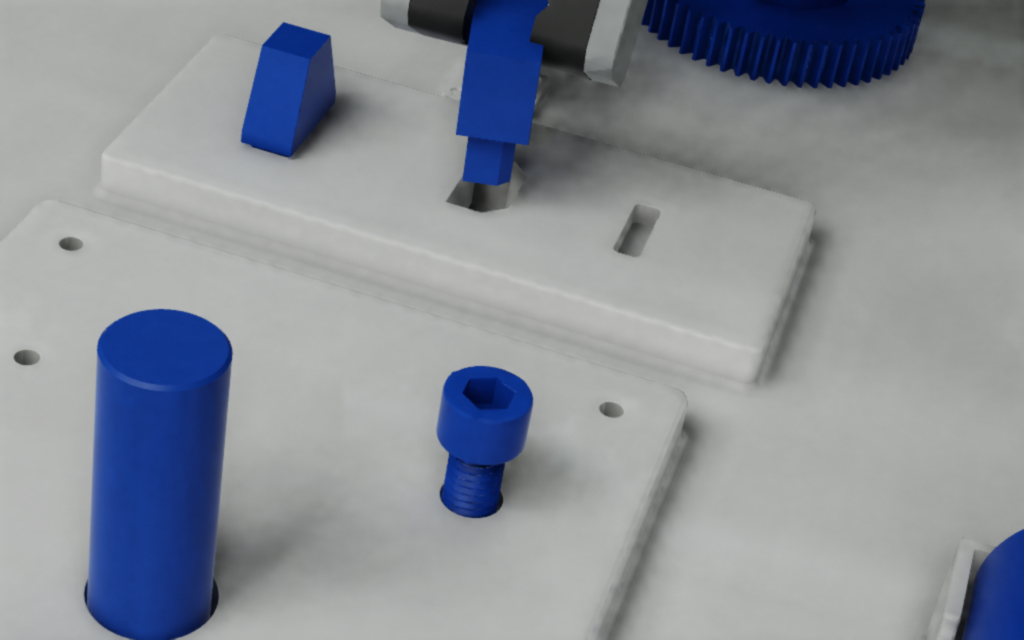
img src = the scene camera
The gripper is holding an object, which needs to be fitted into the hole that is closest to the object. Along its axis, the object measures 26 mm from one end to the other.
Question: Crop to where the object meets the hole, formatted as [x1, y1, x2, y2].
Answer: [300, 10, 590, 300]
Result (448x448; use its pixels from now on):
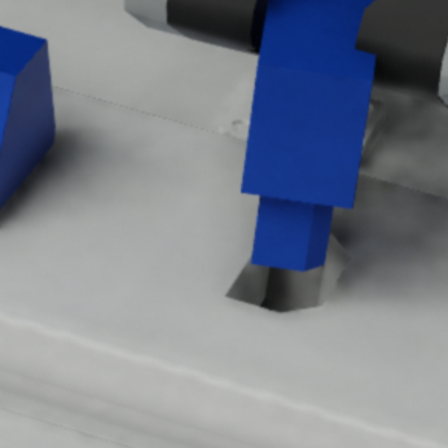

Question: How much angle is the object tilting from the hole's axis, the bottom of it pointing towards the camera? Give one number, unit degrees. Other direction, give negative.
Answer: -1

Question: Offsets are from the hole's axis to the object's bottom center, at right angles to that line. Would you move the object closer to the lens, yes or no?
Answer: No

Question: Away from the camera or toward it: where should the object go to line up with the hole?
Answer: Away from it

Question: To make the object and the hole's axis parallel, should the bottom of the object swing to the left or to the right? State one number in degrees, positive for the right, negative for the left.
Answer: -1
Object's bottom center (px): (293, 228)
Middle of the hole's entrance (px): (291, 266)
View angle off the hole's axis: 58°
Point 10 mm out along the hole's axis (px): (303, 190)
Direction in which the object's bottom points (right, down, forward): [-0.13, 0.79, 0.60]
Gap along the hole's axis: 5.8 mm
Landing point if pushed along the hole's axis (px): (286, 272)
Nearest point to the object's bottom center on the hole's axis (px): (298, 222)
